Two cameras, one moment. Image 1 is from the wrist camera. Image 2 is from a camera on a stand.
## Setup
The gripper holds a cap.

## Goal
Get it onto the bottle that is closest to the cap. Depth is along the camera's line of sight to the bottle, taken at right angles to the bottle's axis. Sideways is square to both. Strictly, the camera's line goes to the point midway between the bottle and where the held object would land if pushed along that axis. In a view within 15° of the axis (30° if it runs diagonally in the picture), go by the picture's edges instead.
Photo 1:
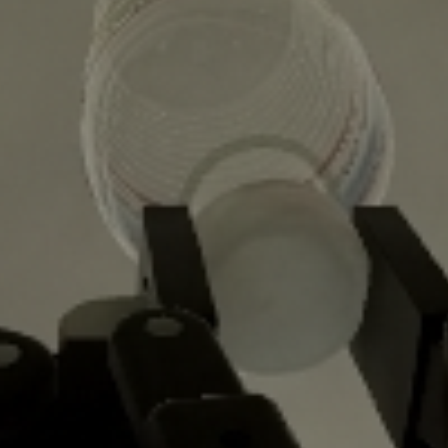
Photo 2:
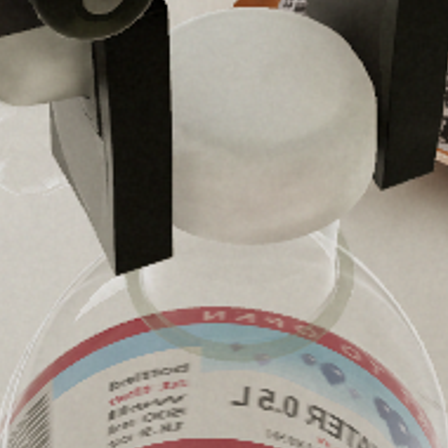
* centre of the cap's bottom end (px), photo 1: [268, 264]
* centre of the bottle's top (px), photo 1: [268, 238]
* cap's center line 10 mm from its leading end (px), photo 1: [279, 295]
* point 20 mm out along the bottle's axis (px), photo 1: [288, 290]
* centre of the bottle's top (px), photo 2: [243, 210]
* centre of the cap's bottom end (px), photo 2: [251, 156]
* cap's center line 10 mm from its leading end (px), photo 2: [251, 93]
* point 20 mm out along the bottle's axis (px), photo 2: [252, 90]
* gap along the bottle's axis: 8 mm
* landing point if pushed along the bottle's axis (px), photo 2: [248, 200]
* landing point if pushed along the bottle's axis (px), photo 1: [261, 246]

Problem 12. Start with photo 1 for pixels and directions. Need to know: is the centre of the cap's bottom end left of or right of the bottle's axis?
left

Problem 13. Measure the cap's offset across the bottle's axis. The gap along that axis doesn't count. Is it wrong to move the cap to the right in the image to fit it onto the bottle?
No

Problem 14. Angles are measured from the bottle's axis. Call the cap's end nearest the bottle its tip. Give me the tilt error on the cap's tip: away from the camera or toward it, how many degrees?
Toward the camera, 4°

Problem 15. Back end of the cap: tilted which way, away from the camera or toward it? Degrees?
Away from the camera, 4°

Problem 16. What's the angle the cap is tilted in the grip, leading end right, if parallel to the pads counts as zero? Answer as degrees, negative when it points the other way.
0

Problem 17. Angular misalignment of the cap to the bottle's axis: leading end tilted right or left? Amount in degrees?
1° left

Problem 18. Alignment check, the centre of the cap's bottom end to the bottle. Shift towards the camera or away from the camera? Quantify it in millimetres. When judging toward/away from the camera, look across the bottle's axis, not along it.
1 mm towards

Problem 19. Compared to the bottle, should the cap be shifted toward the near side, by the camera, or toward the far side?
Toward the near side, 1 mm.
